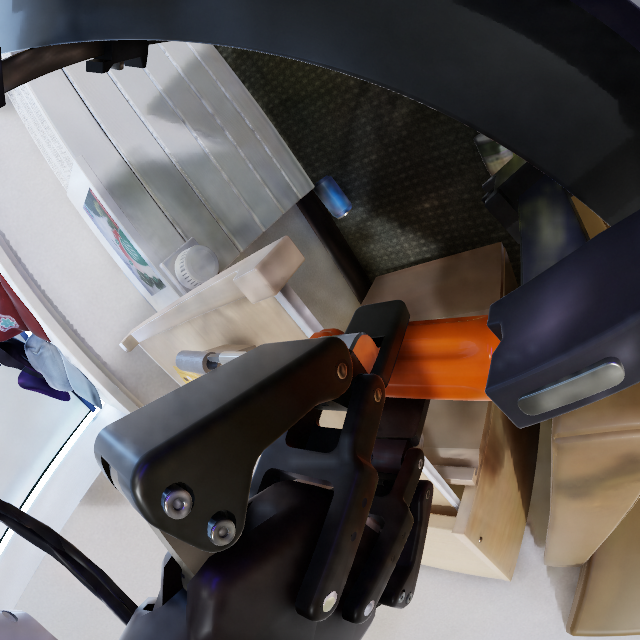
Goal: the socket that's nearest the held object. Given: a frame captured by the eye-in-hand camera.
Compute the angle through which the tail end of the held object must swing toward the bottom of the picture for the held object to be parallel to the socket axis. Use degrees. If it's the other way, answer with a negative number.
1

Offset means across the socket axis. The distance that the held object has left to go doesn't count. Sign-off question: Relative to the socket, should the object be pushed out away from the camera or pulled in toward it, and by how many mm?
Out away from the camera, 4.8 mm

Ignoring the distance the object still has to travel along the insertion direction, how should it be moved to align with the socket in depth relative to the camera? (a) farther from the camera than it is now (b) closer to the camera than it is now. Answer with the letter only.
a

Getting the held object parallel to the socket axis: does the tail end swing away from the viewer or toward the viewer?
away

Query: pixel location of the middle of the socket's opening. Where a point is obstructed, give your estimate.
(212, 363)

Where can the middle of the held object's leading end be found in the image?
(208, 357)

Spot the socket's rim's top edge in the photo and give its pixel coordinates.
(212, 356)

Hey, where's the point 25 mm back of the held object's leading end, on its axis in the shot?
(227, 358)

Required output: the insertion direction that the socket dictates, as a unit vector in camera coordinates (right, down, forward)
[-0.78, 0.04, 0.62]

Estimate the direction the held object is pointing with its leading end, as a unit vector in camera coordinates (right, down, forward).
[-0.76, 0.07, 0.64]

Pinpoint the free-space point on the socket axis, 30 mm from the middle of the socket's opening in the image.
(236, 366)

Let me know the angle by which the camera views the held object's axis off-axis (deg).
30

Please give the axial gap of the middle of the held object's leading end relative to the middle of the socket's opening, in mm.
1.8

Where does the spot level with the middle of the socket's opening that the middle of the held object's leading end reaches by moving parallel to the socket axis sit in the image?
(207, 357)
